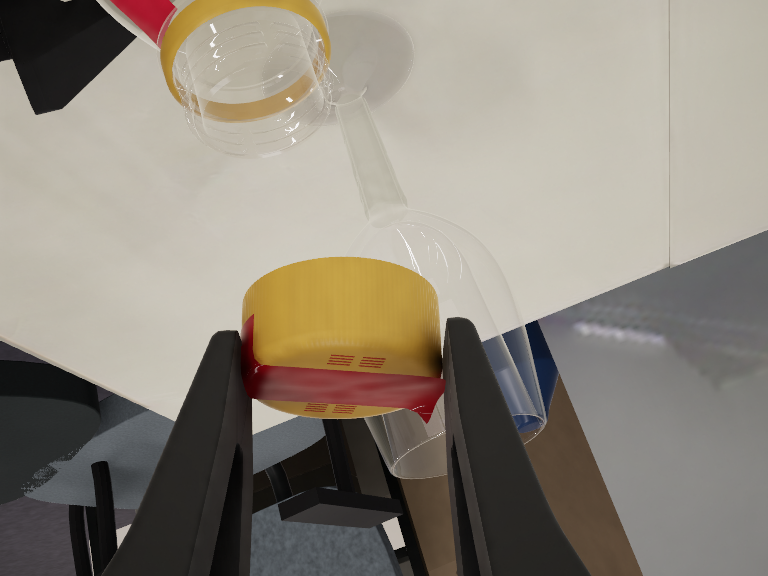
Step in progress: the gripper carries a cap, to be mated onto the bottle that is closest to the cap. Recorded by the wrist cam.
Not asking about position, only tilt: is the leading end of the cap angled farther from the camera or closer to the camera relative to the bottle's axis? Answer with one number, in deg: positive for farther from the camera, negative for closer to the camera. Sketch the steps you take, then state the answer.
If it were straight, the cap would be seen about 64° from end-on
It's seen about 62° from end-on
Its tail end leans 64 - 62 = 2° closer to the camera, so its leading end points farther from the camera
Final answer: 2
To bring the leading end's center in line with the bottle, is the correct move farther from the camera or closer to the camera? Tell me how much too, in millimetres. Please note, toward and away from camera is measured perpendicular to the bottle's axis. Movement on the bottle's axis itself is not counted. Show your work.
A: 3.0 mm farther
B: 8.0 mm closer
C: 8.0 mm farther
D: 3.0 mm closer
Leading end at (341, 307), bottle at (264, 114)
Gap along the axis ≈ 42.2 mm
Pushed straight on, it lands at (279, 99)
Its miss has a component of 11.2 px closer to the camera
Scale that way ≈ 3.76 px/mm
Offset = 11.2 / 3.76 = 3.0 mm
Final answer: A
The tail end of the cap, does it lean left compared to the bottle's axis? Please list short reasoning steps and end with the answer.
Leading end at (341, 307)
10 mm back along its center line: (342, 367)
If it were straight, that would be at (358, 366)
The difference has a component of 16.0 px left
At about 6.83 px/mm, that's 16.0 / 6.83 = 2.3 mm
Its tail end leans asin(2.3 / 10) = 13° that way, so its leading end points right
Final answer: yes
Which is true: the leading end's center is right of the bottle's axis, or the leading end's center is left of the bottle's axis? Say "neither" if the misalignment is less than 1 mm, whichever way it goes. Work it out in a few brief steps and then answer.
Leading end at (341, 307), bottle at (264, 114)
Gap along the axis ≈ 42.2 mm
Pushed straight on, it lands at (279, 99)
Its miss has a component of 17.8 px right
Scale that way ≈ 5.7 px/mm
Offset = 17.8 / 5.7 = 3.1 mm
Final answer: right
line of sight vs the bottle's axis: 50 degrees
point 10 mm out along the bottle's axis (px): (277, 159)
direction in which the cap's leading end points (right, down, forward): [-0.04, -0.87, 0.49]
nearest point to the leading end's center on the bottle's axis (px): (323, 321)
